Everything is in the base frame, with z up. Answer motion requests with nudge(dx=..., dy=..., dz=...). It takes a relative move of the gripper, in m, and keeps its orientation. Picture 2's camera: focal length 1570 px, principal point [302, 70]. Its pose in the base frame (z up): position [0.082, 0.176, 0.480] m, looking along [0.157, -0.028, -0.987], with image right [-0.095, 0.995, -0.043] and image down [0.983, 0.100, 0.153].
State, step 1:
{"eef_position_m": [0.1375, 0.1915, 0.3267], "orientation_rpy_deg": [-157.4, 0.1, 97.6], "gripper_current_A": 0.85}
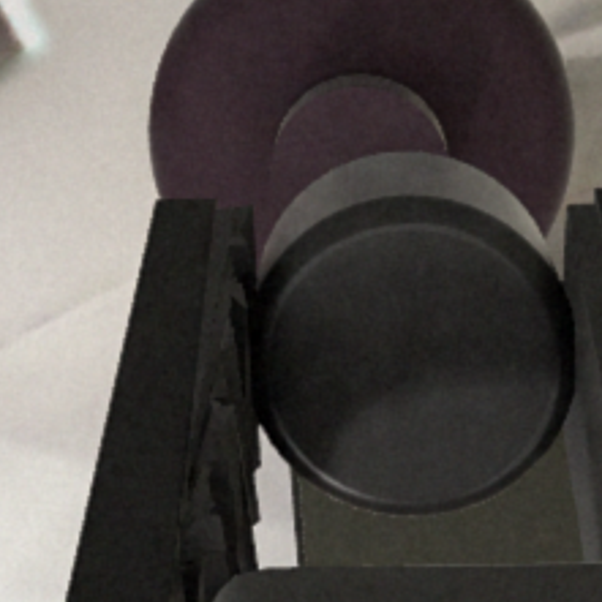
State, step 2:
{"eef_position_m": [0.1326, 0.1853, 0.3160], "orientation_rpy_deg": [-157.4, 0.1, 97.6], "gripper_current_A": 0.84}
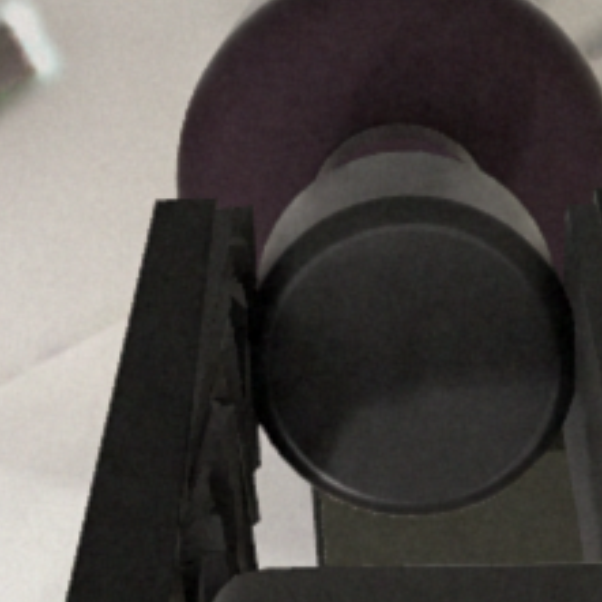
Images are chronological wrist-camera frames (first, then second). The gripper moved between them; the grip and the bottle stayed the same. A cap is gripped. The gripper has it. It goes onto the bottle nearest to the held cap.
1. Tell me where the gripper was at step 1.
[0.1375, 0.1915, 0.3267]
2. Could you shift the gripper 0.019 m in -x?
nudge(dx=-0.0190, dy=0.0000, dz=0.0000)
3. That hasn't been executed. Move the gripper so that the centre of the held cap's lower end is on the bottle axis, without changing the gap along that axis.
nudge(dx=0.0019, dy=0.0004, dz=0.0000)
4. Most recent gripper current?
0.84 A
